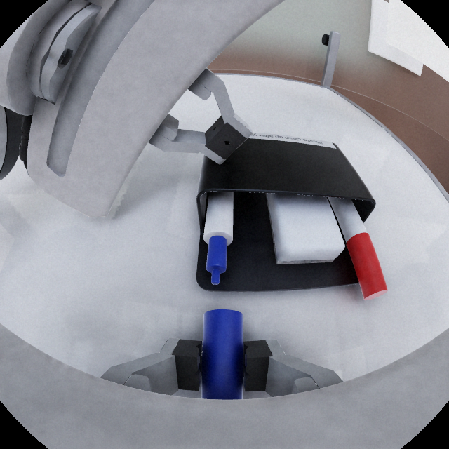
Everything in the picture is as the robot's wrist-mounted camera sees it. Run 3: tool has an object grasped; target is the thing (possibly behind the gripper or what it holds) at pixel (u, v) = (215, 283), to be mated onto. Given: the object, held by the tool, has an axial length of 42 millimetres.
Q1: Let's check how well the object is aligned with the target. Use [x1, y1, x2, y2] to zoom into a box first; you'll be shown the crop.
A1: [160, 220, 300, 360]
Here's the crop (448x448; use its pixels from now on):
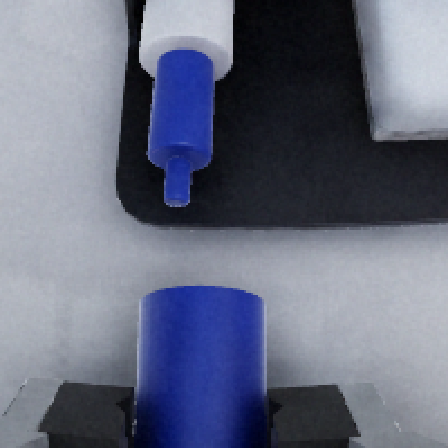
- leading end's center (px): [202, 307]
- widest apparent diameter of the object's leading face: 126 px
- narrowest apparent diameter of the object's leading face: 39 px
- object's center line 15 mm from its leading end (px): [200, 402]
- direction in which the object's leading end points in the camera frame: [0.01, -0.70, 0.71]
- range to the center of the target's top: 10.5 cm
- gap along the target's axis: 17.6 mm
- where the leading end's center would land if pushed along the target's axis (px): [205, 200]

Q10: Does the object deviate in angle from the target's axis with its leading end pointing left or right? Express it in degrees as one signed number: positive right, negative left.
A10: 0

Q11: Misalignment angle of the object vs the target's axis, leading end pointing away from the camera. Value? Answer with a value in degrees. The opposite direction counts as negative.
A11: 7

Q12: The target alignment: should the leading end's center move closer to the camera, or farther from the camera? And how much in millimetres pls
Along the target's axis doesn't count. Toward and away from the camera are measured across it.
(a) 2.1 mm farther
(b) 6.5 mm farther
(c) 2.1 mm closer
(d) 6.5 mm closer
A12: a

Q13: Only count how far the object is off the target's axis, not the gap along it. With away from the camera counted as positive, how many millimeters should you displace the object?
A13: 2.1 mm
